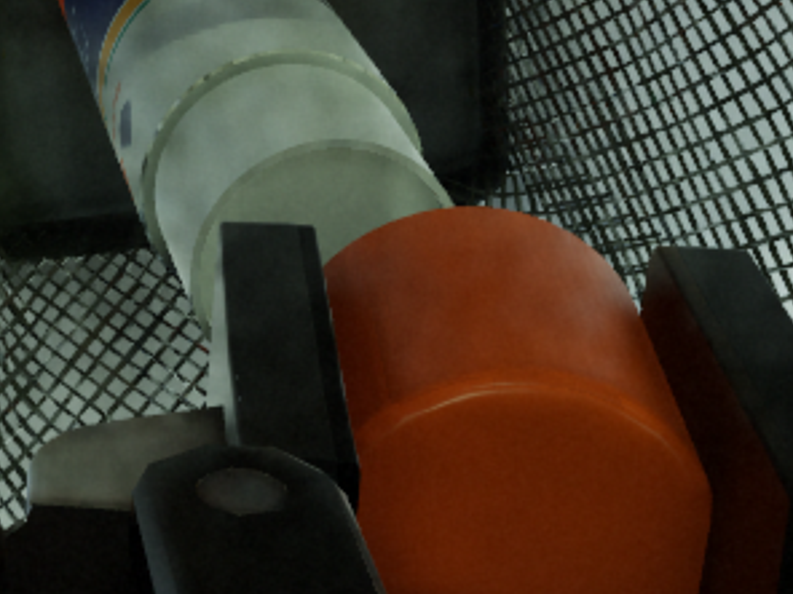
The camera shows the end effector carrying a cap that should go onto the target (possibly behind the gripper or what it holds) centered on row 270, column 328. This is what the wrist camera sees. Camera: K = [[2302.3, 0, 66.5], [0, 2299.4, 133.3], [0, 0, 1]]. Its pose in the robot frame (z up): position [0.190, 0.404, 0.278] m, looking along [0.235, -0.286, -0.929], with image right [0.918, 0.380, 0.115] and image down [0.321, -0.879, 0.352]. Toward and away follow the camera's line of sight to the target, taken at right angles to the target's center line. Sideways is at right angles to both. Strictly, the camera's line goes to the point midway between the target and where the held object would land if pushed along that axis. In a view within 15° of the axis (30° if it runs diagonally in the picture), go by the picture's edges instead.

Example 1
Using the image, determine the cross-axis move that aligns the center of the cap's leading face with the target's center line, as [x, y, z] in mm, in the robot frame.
[-2.4, -4.5, 0.0]

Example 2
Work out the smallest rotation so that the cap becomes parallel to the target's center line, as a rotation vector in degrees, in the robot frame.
[-5, 7, 0]

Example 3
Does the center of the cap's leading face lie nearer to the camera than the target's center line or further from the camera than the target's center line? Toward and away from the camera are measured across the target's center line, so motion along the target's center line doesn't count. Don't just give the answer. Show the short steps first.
Leading end at [459, 372], target at [328, 270]
Gap along the axis ≈ 26.3 mm
Pushed straight on, it lands at [375, 233]
Its miss has a component of 9.0 px nearer to the camera
Scale that way ≈ 10.5 px/mm
Offset = 9.0 / 10.5 = 0.9 mm
Answer: nearer

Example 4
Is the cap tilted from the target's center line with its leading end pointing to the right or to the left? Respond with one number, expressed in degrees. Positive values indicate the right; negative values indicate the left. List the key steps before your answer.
Leading end at [459, 372]
20 mm back along its center line: [498, 518]
If it were straight, that would be at [542, 507]
The difference has a component of 43.4 px to the left
At about 15.15 px/mm, that's 43.4 / 15.15 = 2.9 mm
Its rear end leans asin(2.9 / 20) = 8° that way, so its leading end points to the right
Answer: 8
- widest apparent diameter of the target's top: 283 px
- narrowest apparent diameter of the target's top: 247 px
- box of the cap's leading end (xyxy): [275, 204, 645, 529]
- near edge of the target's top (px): [263, 158]
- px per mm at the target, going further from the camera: 10.5
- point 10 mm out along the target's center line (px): [355, 320]
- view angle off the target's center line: 27 deg
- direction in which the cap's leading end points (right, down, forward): [0.03, -0.39, 0.92]
